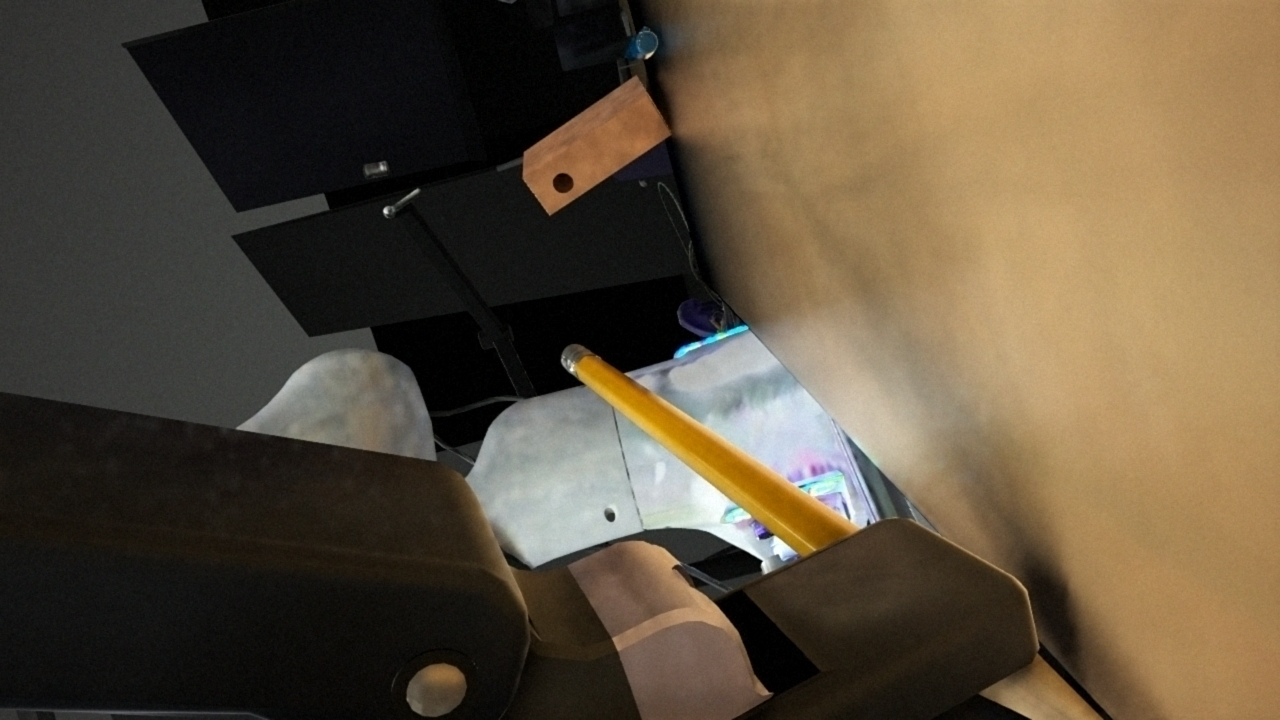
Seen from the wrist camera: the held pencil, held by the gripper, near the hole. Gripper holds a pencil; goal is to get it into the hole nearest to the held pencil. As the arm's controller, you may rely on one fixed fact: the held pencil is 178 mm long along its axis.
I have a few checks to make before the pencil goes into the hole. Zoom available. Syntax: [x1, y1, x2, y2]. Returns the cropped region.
[380, 30, 840, 490]
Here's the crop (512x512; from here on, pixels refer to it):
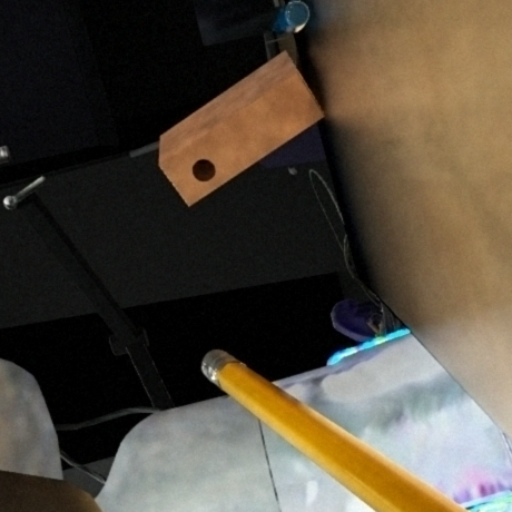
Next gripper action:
Swing the pencil's back end 14 degrees left and 15 degrees farther from the camera, pivoting on its leading end. Shift the pencil 1.3 mm right and 4.2 mm farther from the camera. Then guide it straight in.
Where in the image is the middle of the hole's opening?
(203, 170)
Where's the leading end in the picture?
(217, 365)
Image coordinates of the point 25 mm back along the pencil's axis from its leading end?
(246, 386)
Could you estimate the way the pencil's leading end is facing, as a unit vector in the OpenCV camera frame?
[-0.33, -0.19, 0.93]
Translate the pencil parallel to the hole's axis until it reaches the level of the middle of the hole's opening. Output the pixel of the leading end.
(199, 160)
